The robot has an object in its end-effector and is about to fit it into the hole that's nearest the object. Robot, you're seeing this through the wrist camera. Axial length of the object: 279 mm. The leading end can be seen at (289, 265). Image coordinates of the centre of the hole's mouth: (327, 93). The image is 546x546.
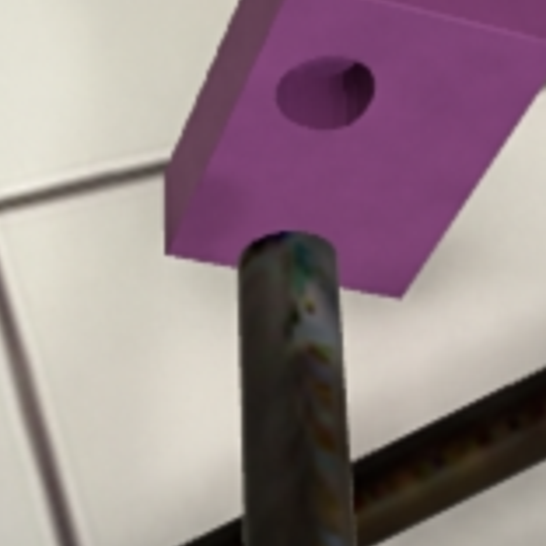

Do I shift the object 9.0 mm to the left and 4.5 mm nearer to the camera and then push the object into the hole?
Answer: No. That move goes the wrong way. Tilt the object's back end 3.3° further from the camera, pivoting on its leading end. Move the object 9.0 mm to the right and 4.5 mm nearer to the camera. Then slide it straight in.

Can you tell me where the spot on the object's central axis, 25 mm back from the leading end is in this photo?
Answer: (294, 377)

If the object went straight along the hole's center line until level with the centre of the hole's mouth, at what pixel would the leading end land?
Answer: (280, 114)
